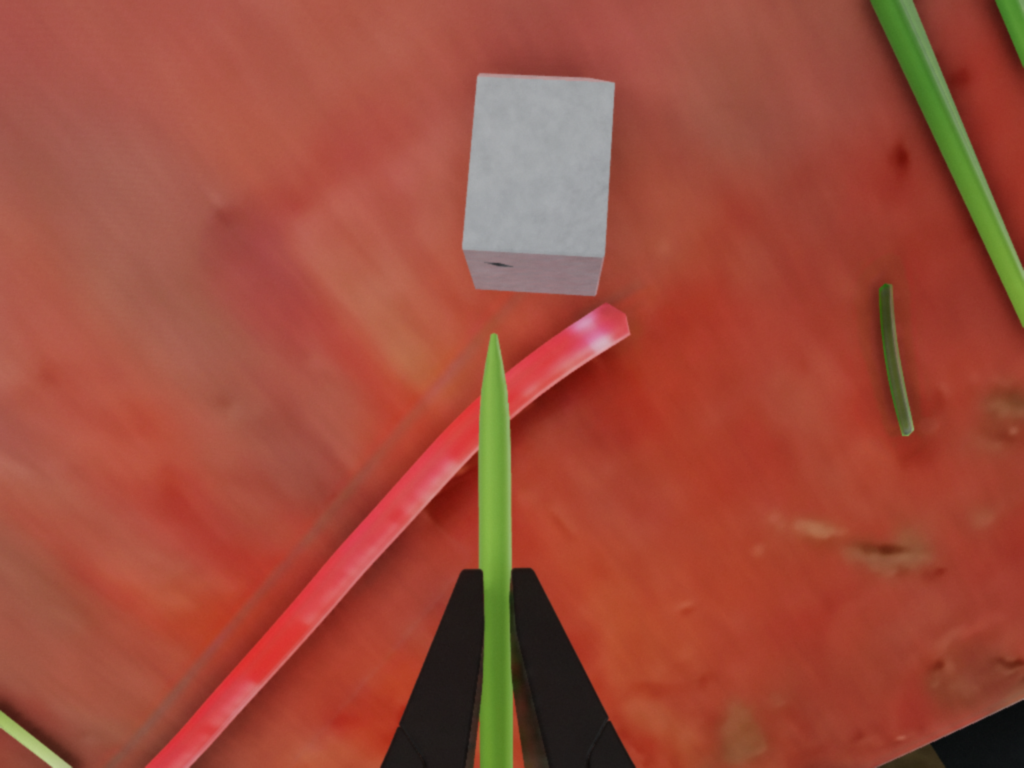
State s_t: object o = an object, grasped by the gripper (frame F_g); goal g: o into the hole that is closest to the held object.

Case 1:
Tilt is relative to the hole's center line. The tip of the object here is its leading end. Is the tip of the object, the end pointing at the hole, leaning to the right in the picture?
No
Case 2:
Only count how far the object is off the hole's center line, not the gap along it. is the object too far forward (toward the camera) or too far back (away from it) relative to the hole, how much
too far forward, 2.4 mm
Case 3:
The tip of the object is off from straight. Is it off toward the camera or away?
away
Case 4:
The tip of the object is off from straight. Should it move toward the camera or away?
toward
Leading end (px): [494, 333]
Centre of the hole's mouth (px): [499, 264]
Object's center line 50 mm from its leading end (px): [495, 579]
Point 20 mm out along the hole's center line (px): [492, 355]
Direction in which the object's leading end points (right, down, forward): [-0.01, -0.98, 0.20]
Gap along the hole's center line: 15.7 mm
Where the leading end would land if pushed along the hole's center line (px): [499, 261]
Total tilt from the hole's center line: 5.3°
